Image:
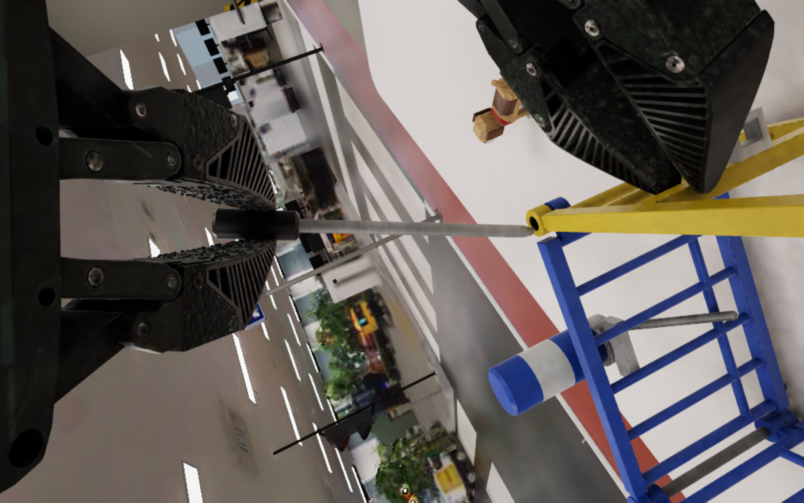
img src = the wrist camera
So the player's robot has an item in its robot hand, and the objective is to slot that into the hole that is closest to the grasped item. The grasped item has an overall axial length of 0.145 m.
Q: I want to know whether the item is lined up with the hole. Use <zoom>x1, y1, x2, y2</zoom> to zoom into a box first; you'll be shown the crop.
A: <zoom>440, 190, 540, 290</zoom>
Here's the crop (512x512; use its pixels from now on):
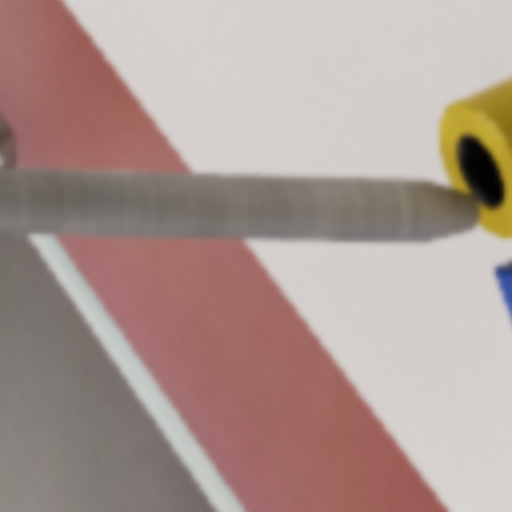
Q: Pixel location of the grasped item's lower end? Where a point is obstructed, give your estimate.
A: [471, 212]
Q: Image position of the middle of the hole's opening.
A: [480, 172]
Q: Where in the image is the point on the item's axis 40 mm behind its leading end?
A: [67, 202]
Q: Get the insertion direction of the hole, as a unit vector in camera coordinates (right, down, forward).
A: [0.90, -0.40, 0.18]
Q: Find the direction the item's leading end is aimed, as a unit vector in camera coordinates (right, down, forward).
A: [0.98, 0.01, 0.20]
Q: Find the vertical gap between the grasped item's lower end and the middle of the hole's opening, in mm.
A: 2.2 mm
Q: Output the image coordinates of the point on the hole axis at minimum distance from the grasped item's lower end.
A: [460, 181]
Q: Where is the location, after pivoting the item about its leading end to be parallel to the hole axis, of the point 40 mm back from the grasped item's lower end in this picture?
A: [101, 383]
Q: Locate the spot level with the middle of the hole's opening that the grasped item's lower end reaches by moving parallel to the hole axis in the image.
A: [491, 203]
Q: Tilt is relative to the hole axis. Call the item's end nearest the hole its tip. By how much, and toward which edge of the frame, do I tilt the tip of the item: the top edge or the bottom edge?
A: 24° toward the top edge
